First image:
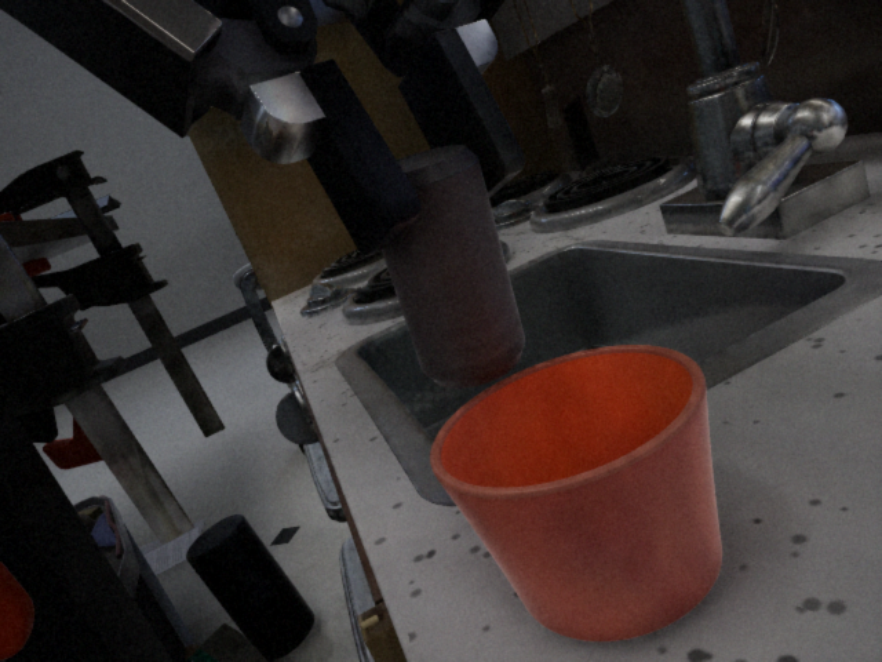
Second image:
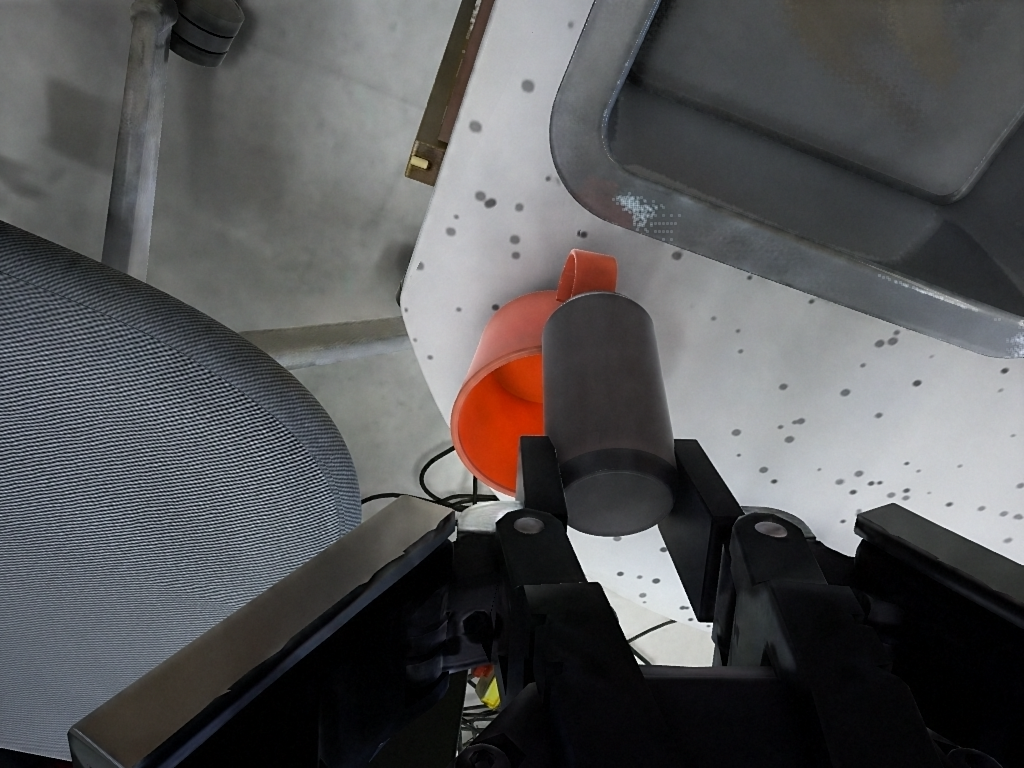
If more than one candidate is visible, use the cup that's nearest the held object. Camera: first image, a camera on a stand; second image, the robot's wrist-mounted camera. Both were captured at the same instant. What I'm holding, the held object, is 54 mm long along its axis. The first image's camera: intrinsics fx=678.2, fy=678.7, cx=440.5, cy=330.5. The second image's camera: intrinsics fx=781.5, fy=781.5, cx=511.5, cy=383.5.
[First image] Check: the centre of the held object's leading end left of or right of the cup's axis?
left
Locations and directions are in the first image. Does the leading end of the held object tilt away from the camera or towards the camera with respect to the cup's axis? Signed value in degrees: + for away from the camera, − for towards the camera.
7
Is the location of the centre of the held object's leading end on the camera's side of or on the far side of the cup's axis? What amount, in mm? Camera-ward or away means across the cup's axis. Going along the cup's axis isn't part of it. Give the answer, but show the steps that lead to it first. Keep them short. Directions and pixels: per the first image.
The first image: leading end at [476, 364], cup at [558, 408]
The second image: leading end at [597, 327], cup at [553, 431]
Let g be the gap along the axis, d the offset away from the first image's camera, and s the offset to the right in the first image
s ≈ -14.0 mm
In the first image it looks 17.7 mm out along the axis: 0.91 g + 0.42 d + 0.02 s = 17.7
In the second image it looks -25.7 mm out along the axis: 0.65 g - 0.58 d + 0.48 s = -25.7
Solving: g = 3.1 mm, d = 36.2 mm
=> far side, 36.2 mm
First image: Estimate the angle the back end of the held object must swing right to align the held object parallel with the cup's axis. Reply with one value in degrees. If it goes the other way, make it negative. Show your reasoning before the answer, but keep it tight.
Leading end at [476, 364]
50 mm back along its center line: [420, 177]
If it were straight, that would be at [402, 180]
The difference has a component of 19.2 px right
At about 4.26 px/mm, that's 19.2 / 4.26 = 4.5 mm
Its back end leans asin(4.5 / 50) = 5° that way, so its leading end points left
=> -5
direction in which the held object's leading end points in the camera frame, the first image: [0.28, 0.88, 0.38]
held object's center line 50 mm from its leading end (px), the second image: [612, 489]
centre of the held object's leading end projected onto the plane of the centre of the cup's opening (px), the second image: [596, 320]
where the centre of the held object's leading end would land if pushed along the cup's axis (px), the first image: [480, 374]
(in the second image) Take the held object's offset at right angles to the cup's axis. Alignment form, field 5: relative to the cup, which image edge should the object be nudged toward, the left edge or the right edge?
Left edge
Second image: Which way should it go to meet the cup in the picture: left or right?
Left
